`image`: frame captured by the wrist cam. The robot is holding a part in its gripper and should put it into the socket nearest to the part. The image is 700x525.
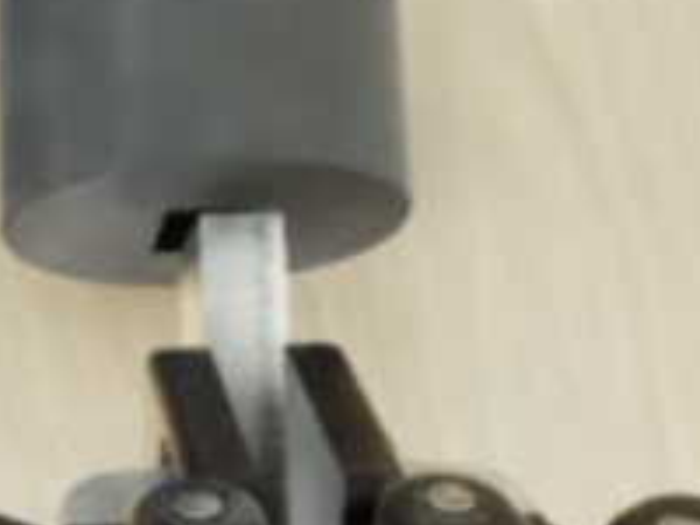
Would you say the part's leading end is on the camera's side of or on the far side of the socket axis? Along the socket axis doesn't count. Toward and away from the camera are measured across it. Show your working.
Leading end at [228, 231], socket at [203, 231]
Gap along the axis ≈ 2.7 mm
Pushed straight in, it lands at [227, 209]
Its miss has a component of 19.9 px towards the camera
Scale that way ≈ 2.5 px/mm
Offset = 19.9 / 2.5 = 8.0 mm
Final answer: Camera's side
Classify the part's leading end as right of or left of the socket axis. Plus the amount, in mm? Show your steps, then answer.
Leading end at [228, 231], socket at [203, 231]
Gap along the axis ≈ 2.7 mm
Pushed straight in, it lands at [227, 209]
Its miss has a component of 24.3 px right
Scale that way ≈ 8.08 px/mm
Offset = 24.3 / 8.08 = 3.0 mm
Final answer: Right, 3.0 mm
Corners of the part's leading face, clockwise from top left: [199, 210], [282, 209], [254, 250], [178, 251]
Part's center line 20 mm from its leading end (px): [235, 391]
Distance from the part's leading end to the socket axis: 8.5 mm
